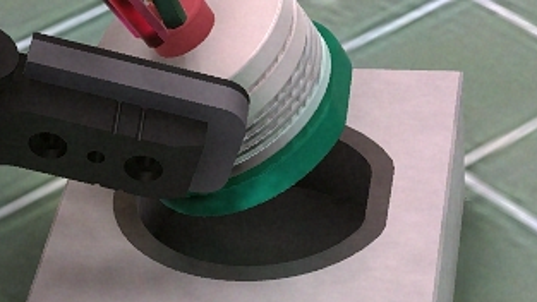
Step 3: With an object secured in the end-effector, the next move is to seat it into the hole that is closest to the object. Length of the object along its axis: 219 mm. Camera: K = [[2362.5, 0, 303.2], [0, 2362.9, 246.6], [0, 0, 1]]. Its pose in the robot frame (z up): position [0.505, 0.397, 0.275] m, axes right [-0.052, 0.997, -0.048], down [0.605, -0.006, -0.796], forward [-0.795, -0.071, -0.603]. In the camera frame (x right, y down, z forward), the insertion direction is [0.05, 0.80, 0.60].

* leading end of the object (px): [253, 127]
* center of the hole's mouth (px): [257, 192]
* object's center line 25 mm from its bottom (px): [184, 32]
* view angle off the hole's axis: 54°
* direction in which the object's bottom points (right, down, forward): [0.46, 0.62, 0.64]
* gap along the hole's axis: 0.0087 m
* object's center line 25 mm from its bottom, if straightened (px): [244, 7]
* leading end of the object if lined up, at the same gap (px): [254, 152]
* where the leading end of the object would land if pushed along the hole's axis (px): [256, 167]
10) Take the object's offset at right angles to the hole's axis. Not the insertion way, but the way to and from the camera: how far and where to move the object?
7.5 mm closer to the camera
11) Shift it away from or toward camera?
Toward
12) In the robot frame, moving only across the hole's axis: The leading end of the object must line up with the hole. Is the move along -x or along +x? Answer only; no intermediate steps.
+x
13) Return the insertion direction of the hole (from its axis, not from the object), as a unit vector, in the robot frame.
[0.00, 0.00, -1.00]
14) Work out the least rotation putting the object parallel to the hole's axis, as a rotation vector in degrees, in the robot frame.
[-24, -9, 0]
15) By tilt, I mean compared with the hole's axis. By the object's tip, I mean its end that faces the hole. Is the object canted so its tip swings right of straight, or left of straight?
Right
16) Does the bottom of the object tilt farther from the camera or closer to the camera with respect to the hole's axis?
farther
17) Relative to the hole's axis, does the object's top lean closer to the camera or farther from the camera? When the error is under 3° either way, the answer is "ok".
closer
